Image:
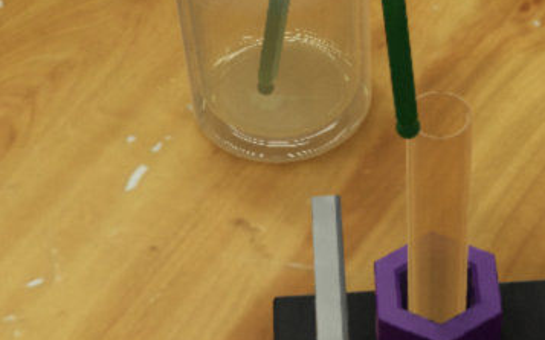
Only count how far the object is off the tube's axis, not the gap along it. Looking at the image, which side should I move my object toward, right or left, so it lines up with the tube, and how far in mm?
Right, 5.6 mm

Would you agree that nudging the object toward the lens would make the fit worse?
Yes

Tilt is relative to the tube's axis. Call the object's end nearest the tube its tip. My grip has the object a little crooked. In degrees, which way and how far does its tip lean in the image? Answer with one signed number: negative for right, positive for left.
-5°

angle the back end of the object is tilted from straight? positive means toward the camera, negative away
-5°

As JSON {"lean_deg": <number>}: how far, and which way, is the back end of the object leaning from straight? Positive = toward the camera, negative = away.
{"lean_deg": -5}
